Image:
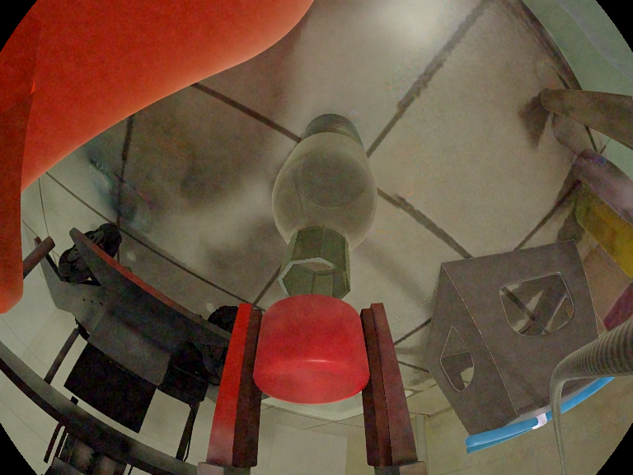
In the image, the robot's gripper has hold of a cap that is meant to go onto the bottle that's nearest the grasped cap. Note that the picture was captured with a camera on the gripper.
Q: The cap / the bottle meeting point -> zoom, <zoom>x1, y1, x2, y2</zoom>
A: <zoom>170, 200, 390, 420</zoom>
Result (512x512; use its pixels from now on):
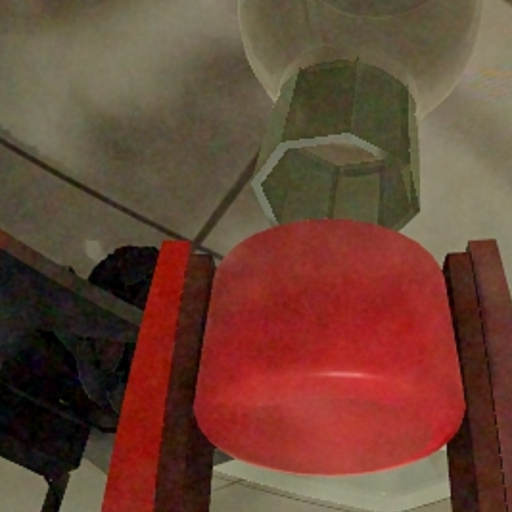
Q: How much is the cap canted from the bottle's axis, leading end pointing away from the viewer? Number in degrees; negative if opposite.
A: 2.4
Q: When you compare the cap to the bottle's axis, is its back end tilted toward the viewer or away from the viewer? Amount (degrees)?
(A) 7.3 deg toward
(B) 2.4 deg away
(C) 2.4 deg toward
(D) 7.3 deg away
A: C
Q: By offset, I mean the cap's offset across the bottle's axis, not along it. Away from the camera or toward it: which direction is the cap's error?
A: Away from the camera.
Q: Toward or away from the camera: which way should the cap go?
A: Toward the camera
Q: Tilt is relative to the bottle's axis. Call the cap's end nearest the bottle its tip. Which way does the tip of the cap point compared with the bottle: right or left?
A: Left
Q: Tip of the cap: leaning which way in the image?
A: Left
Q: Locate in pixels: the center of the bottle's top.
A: [335, 198]
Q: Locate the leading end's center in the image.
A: [328, 287]
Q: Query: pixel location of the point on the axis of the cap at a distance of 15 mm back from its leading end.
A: [329, 382]
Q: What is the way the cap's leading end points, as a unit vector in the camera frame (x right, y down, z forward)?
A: [-0.02, -0.55, 0.84]
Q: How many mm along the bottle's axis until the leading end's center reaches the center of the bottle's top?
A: 14.6 mm
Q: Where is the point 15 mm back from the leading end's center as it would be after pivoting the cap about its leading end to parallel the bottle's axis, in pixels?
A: [316, 384]
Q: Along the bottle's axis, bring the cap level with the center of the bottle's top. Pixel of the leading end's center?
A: [338, 210]
